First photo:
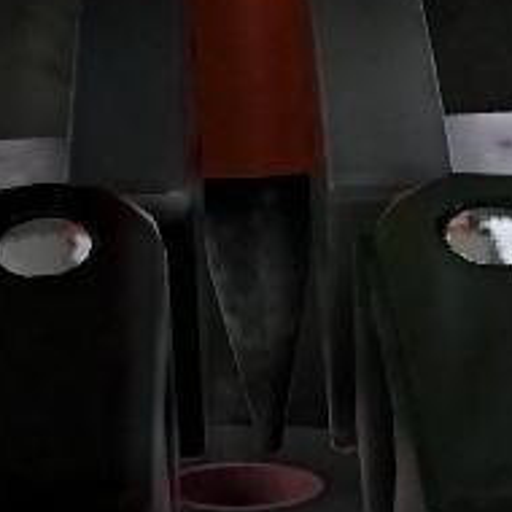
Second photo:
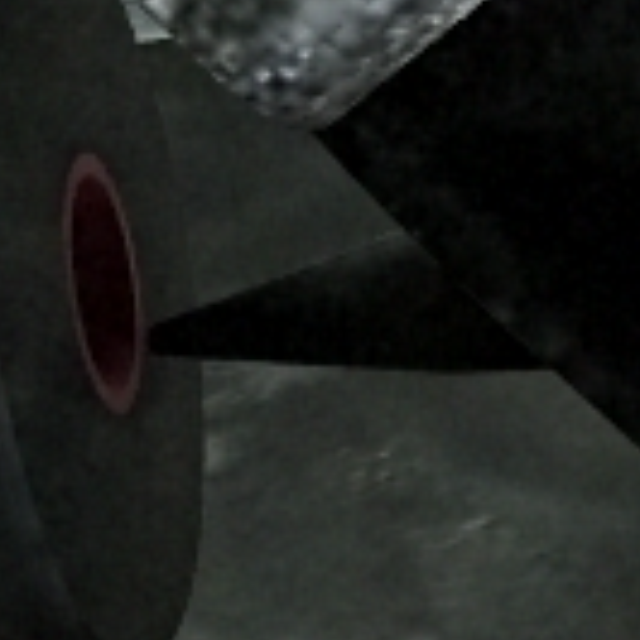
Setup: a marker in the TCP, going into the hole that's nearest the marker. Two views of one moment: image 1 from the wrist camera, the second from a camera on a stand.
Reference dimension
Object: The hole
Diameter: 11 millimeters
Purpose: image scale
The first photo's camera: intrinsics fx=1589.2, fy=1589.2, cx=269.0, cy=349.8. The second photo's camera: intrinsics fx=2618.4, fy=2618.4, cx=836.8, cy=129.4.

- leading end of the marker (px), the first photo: (271, 452)
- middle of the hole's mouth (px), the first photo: (239, 485)
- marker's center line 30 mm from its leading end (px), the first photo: (249, 67)
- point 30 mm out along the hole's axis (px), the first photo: (233, 95)
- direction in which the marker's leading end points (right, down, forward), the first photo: [0.06, 0.98, 0.19]
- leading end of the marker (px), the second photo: (146, 341)
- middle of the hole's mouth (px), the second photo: (104, 282)
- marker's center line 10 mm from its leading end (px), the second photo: (347, 310)
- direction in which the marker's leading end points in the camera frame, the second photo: [-0.99, 0.15, -0.07]
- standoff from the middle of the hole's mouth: 2.0 mm
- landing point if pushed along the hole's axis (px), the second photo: (106, 347)
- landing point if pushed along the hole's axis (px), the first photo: (272, 476)

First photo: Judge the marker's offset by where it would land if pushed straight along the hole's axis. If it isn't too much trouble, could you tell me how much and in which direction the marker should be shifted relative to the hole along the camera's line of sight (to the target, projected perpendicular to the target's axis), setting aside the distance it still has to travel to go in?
2.3 mm toward the camera

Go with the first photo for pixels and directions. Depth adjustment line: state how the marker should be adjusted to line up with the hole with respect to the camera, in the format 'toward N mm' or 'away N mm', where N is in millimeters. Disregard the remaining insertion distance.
toward 2.3 mm

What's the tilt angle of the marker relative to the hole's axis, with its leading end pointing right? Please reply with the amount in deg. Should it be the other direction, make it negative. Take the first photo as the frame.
3

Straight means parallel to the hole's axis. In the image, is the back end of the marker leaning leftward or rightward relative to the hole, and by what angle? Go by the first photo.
Leftward, 3°

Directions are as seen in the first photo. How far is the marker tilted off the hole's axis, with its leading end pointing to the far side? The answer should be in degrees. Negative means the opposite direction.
-1

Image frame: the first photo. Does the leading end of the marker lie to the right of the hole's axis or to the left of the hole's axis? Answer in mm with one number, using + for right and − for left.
2.6

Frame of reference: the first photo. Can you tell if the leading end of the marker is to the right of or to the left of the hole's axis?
right
